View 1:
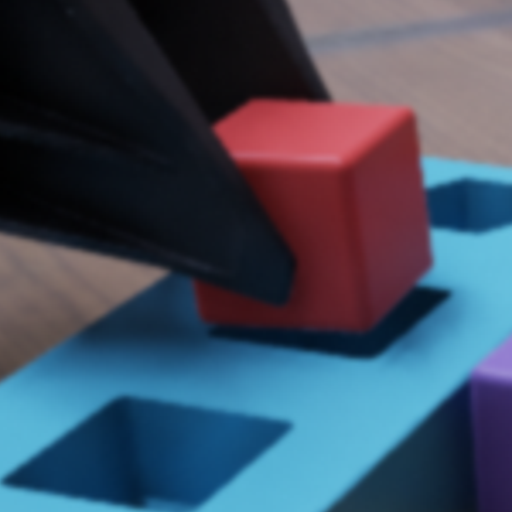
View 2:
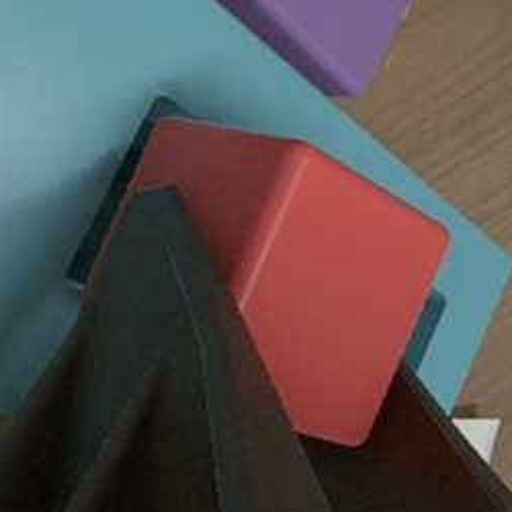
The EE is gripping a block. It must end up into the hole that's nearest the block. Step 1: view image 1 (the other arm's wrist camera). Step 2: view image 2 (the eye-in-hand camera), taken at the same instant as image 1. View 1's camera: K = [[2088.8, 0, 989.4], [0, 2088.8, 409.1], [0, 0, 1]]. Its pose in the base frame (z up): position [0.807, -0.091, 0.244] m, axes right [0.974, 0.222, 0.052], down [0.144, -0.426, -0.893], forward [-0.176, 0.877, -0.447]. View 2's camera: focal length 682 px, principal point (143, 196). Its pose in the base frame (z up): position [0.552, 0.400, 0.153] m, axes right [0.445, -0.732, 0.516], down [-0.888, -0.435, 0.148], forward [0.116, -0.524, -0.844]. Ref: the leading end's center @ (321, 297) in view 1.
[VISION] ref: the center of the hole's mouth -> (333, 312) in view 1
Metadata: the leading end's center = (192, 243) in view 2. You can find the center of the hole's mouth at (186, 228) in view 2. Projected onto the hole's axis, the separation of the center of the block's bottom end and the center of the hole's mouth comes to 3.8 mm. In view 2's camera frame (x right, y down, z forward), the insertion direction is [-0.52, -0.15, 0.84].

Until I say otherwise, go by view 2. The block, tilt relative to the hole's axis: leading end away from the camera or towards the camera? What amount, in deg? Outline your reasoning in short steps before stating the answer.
If it were straight, the block would be seen about 38° from end-on
It's seen about 37° from end-on
Its rear end leans 38 - 37 = 1° towards the camera, so its leading end points away from the camera
Answer: 1° away
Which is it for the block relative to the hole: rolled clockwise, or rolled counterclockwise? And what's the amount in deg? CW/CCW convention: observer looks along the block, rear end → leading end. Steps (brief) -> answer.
Across its leading end, its midline runs from (152, 333) to (232, 153)
Matched to the hole, that would run from (146, 331) to (238, 157)
So it's rolled about 5° counterclockwise
Answer: 5° counterclockwise
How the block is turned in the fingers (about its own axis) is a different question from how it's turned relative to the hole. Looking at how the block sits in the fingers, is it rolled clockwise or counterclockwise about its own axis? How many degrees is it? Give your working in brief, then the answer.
Across its leading end, its midline runs from (152, 333) to (232, 153)
Square in the fingers, that would run from (150, 333) to (234, 154)
So it's rolled about 2° counterclockwise
Answer: 2° counterclockwise
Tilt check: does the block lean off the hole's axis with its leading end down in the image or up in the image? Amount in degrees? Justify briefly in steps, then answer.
Leading end at (192, 243)
30 mm back along its center line: (289, 287)
If it were straight, that would be at (294, 279)
The difference has a component of 9.2 px down in the image
At about 5.91 px/mm, that's 9.2 / 5.91 = 1.6 mm
Its rear end leans asin(1.6 / 30) = 3° that way, so its leading end points up in the image
Answer: 3° up
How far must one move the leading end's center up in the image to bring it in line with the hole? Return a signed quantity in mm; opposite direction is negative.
2.5
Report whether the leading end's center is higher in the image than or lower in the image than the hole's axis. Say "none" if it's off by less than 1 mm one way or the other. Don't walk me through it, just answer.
lower
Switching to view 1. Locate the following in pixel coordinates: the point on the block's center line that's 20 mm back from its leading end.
(309, 216)
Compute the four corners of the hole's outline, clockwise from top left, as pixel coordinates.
(202, 335), (296, 267), (456, 290), (372, 361)
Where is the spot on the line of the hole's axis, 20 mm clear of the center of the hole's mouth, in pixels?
(325, 233)
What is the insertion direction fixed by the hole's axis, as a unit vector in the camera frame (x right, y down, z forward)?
[-0.05, 0.89, 0.45]
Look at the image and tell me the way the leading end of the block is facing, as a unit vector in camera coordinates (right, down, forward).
[0.00, 0.90, 0.43]
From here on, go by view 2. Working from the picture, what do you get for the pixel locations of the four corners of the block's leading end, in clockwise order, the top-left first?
(157, 112), (296, 188), (223, 357), (70, 307)
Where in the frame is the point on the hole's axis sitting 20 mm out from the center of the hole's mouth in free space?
(247, 248)
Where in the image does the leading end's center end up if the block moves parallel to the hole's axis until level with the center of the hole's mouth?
(182, 239)
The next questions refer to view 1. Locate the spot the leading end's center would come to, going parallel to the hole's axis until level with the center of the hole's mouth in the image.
(322, 311)
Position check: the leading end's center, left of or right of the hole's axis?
left
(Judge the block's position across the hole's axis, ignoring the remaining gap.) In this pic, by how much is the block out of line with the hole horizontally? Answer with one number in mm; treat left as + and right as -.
+2.3 mm
